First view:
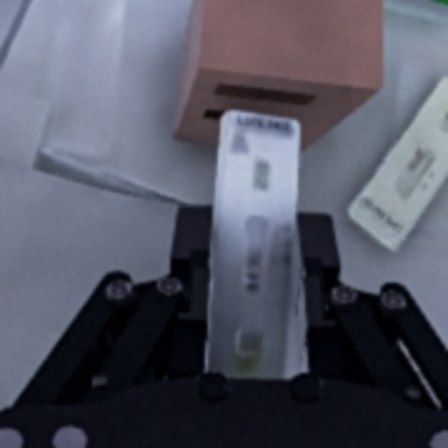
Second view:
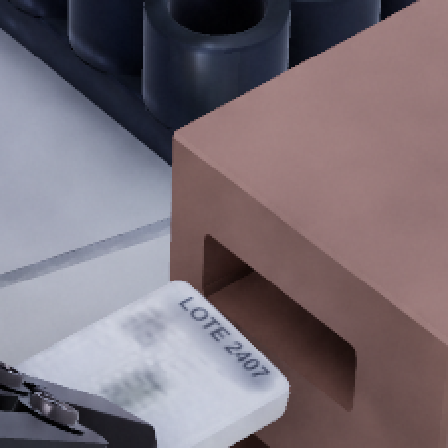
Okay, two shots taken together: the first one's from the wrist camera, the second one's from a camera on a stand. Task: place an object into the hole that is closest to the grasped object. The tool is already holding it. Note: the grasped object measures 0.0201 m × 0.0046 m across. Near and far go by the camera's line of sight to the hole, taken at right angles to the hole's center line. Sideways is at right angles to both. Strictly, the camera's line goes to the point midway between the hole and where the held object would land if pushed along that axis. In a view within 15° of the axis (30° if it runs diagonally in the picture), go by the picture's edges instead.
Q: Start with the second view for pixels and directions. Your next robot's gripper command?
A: Turn the object 8 deg counterclockwise, as seen from its rear end. Then push it straight in.
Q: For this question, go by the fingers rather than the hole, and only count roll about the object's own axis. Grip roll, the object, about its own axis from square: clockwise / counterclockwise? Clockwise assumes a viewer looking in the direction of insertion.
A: Clockwise
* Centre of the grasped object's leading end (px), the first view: (261, 116)
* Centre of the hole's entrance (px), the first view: (264, 94)
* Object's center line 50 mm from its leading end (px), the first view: (247, 314)
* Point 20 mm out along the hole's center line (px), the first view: (259, 171)
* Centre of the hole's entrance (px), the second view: (277, 322)
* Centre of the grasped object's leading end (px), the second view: (236, 342)
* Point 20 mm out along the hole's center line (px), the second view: (143, 400)
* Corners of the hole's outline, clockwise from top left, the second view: (204, 230), (357, 349), (352, 415), (202, 295)
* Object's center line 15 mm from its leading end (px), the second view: (135, 398)
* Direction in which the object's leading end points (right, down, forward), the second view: [0.76, -0.37, 0.53]
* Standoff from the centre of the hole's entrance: 0.0058 m
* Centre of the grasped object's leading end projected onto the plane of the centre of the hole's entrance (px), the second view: (275, 320)
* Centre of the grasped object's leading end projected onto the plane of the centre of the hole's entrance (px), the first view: (262, 94)
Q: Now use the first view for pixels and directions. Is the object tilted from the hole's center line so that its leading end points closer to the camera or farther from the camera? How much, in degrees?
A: Farther, 2 deg
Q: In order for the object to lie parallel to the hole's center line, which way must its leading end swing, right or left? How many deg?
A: Right, 1 deg
